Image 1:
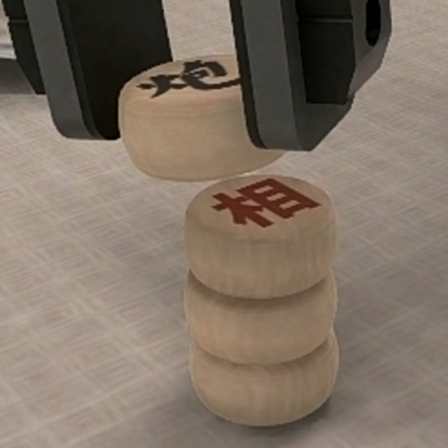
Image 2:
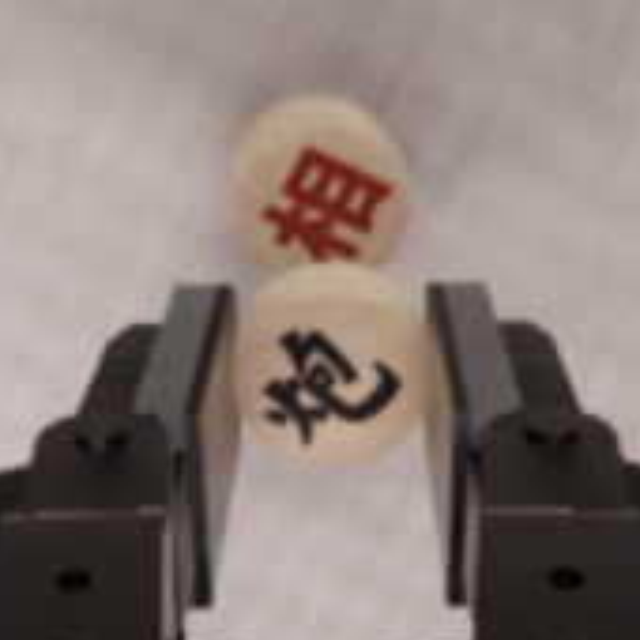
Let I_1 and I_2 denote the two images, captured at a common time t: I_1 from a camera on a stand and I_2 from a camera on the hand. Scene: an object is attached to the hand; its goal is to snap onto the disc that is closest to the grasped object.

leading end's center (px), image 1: (215,150)
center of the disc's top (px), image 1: (260,202)
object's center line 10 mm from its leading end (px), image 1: (204,82)
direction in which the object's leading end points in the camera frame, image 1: [0.11, 0.92, 0.39]
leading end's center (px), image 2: (332,347)
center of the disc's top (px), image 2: (323,211)
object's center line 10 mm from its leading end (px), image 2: (332,381)
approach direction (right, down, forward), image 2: [-0.08, -0.28, 0.96]
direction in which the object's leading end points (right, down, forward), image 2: [0.02, -0.30, 0.95]
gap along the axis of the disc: 14.5 mm
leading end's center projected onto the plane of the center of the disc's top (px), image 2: (322,305)
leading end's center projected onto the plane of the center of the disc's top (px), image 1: (220,241)
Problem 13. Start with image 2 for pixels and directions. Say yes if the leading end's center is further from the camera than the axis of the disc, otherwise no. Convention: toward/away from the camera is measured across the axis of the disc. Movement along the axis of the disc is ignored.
yes
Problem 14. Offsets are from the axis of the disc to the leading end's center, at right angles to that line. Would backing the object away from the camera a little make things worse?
Yes
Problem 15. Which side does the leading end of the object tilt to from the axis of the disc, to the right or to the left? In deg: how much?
right, 5.7°
